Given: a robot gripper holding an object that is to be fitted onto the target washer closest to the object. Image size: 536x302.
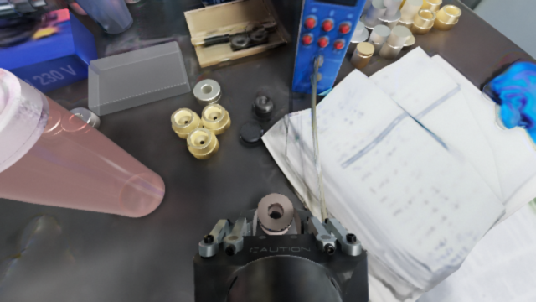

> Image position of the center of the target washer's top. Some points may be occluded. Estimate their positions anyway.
[275, 218]
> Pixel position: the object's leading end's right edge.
[293, 213]
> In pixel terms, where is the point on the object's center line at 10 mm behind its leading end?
[275, 211]
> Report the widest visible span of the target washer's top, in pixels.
35
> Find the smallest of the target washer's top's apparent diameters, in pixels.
33
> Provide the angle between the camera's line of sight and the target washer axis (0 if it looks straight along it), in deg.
6.2
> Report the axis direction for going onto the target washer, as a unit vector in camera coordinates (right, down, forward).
[0.00, 0.40, 0.91]
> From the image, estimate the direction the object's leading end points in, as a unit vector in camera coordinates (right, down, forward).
[0.02, 0.49, 0.87]
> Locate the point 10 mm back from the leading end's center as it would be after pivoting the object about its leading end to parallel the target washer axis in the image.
[275, 212]
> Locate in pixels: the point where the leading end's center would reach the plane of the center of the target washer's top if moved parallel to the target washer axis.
[274, 215]
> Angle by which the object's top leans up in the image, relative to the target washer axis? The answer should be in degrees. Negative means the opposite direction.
5.3
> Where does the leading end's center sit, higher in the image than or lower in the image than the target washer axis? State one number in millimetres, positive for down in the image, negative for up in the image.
-3.1
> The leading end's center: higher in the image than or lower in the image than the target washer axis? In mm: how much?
3.1 mm higher
